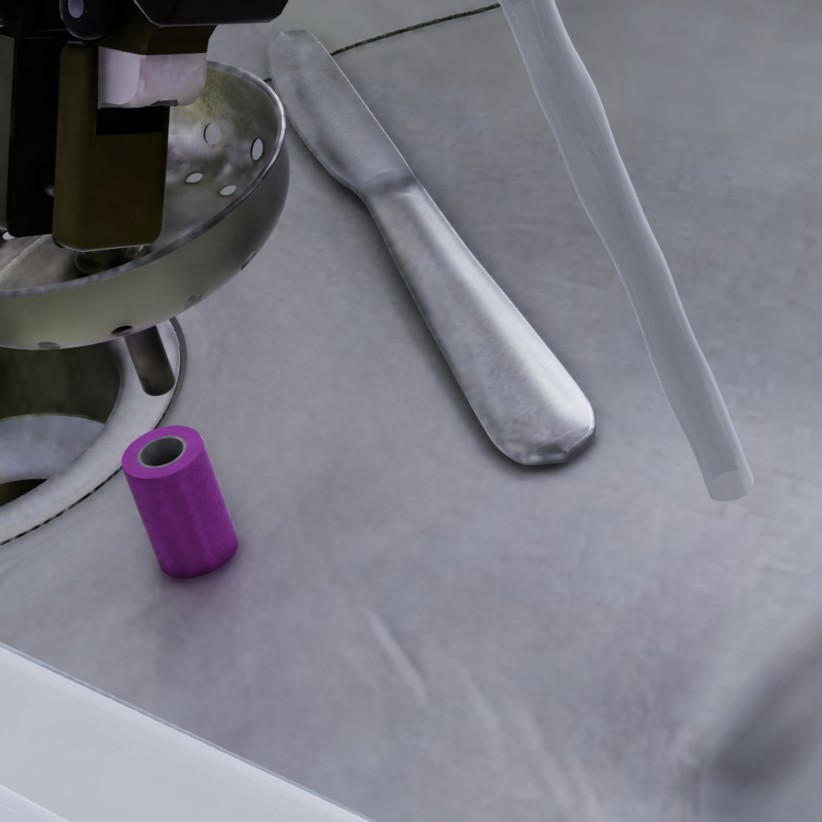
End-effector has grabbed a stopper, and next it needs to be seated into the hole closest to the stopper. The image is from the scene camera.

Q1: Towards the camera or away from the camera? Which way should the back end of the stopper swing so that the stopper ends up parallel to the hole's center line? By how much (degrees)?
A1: 0 degrees

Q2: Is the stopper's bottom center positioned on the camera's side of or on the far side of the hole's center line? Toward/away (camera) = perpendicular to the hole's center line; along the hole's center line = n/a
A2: Far side

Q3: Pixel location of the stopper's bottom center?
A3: (160, 388)

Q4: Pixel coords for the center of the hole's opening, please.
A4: (161, 451)

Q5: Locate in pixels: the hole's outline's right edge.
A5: (182, 444)

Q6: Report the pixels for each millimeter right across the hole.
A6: 5.0

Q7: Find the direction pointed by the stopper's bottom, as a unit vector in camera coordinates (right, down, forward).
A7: [0.24, 0.78, 0.57]

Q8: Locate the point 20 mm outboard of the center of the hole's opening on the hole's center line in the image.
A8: (132, 372)

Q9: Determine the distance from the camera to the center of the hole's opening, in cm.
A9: 51.9 cm

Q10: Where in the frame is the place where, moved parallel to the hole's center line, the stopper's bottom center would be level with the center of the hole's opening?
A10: (180, 441)
